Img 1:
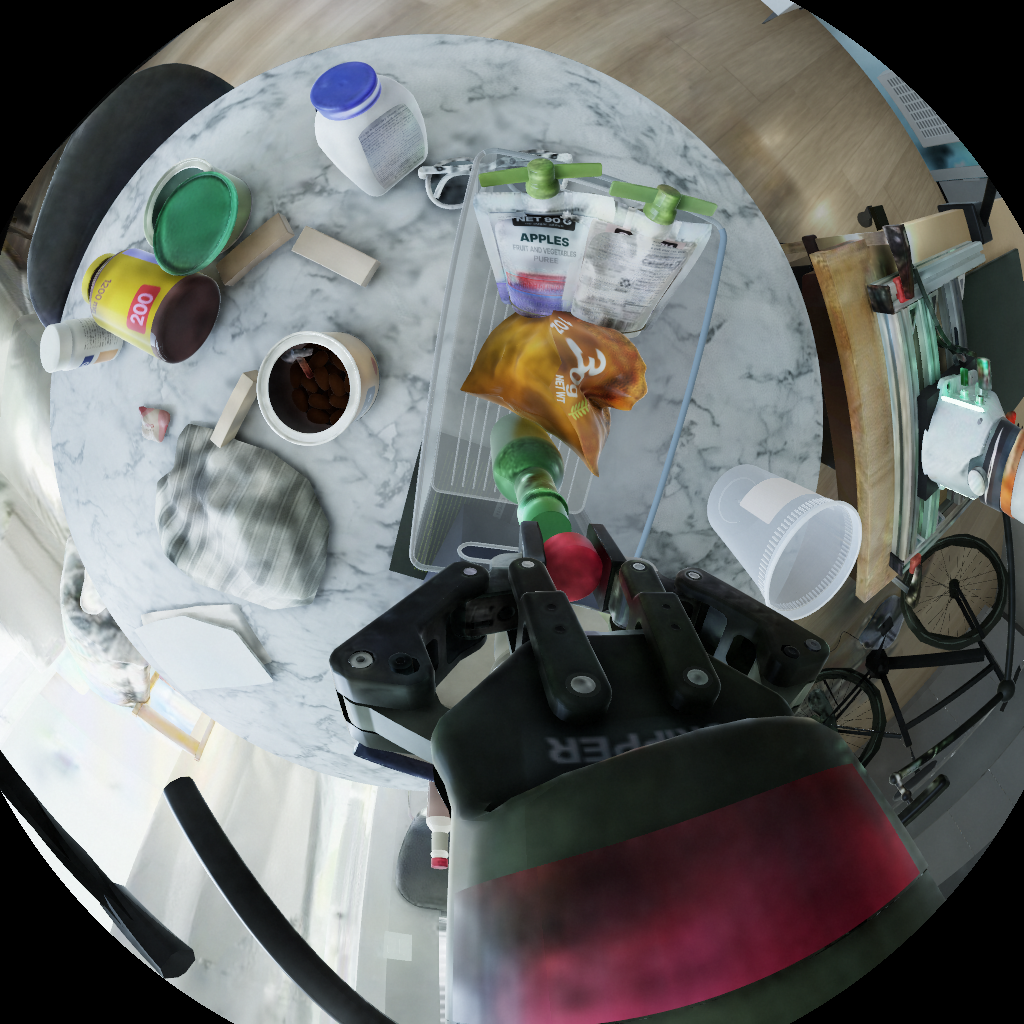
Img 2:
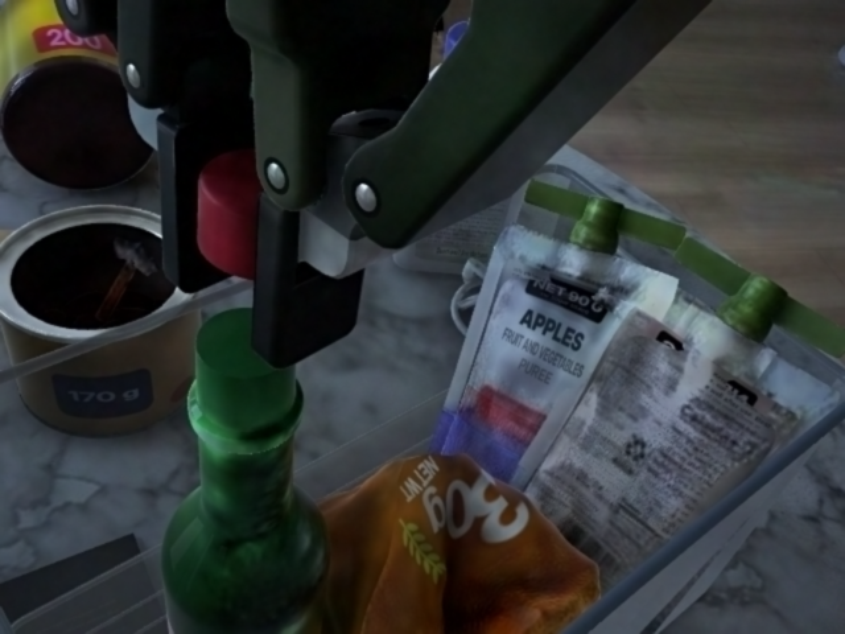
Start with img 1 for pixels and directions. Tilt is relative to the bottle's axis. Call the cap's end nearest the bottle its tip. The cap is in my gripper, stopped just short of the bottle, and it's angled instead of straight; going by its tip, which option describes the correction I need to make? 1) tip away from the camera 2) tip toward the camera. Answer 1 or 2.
2
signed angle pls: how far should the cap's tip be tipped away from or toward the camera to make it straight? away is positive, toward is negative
-4.4°
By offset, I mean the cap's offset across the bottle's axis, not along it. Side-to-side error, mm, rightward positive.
2.9 mm
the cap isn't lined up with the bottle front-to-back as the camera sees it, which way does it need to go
back, away from the camera
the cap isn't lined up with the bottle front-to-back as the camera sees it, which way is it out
forward, toward the camera
